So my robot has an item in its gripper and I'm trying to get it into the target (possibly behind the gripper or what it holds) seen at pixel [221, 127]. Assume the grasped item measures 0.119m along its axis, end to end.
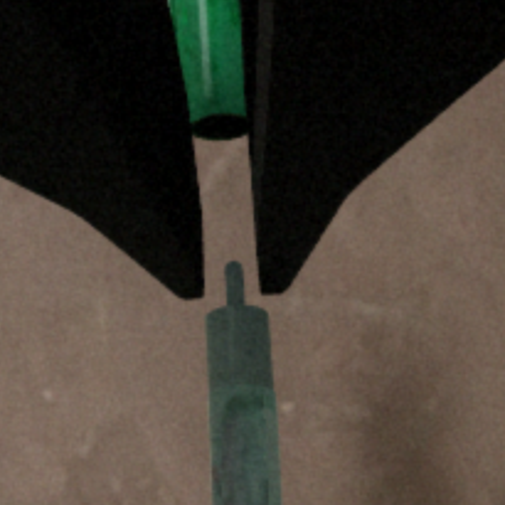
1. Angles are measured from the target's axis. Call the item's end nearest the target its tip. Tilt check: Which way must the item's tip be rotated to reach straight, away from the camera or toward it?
The tip must be rotated 11° toward the camera.
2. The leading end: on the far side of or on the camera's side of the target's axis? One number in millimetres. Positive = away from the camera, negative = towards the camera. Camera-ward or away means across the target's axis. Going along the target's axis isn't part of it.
-7.5
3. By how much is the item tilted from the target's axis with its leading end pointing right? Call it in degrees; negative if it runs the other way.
0
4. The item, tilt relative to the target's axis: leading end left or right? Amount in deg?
0°
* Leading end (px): (233,261)
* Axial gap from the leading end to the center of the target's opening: 21.0 mm
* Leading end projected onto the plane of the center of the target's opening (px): (221,101)
